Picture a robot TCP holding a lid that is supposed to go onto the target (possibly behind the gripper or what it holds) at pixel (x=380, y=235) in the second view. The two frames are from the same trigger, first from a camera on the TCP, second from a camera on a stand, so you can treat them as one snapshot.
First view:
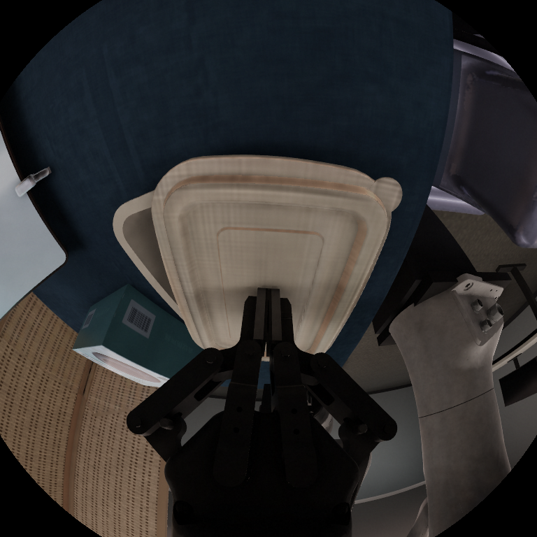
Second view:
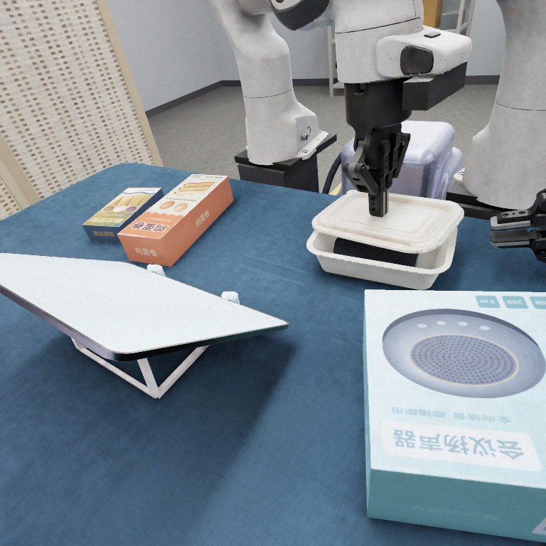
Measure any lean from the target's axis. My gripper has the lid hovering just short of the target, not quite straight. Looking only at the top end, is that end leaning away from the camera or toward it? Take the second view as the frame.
Away from the camera.
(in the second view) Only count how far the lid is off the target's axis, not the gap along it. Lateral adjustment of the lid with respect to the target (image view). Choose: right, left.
Left
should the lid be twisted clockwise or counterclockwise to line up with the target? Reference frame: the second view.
counterclockwise
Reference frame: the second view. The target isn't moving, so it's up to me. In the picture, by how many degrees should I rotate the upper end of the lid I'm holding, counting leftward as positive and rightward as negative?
-5°
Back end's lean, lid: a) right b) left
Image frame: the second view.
b
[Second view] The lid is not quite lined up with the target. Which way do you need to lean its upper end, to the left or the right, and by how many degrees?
To the right, 5°
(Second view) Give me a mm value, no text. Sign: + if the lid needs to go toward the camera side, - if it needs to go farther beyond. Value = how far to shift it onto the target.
29
